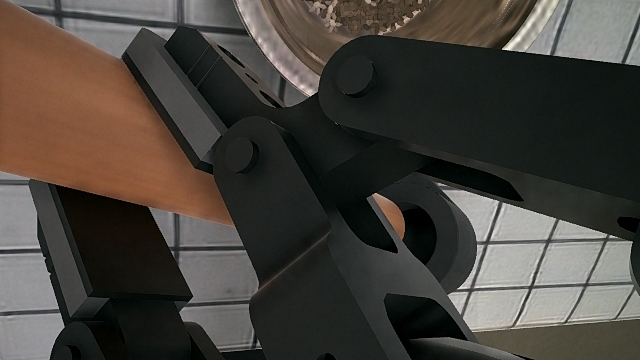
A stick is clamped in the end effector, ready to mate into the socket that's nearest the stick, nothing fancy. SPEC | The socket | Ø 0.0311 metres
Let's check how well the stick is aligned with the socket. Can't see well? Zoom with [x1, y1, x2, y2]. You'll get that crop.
[310, 140, 470, 300]
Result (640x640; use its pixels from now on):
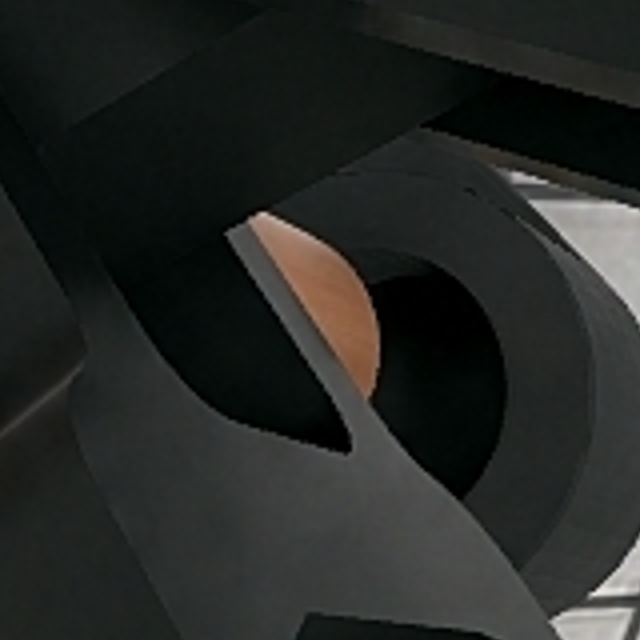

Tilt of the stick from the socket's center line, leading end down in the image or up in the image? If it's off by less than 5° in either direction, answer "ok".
ok

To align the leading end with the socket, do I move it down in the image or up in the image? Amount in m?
0.000 m

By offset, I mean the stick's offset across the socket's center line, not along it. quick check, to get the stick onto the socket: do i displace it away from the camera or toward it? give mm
toward the camera, 8 mm
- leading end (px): [266, 355]
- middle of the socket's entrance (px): [362, 392]
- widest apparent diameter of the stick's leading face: 249 px
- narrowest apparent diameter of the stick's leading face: 224 px
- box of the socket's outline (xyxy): [229, 248, 506, 541]
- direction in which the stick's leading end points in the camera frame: [0.52, 0.24, 0.82]
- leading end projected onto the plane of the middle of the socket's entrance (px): [297, 366]
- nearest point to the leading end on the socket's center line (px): [332, 381]
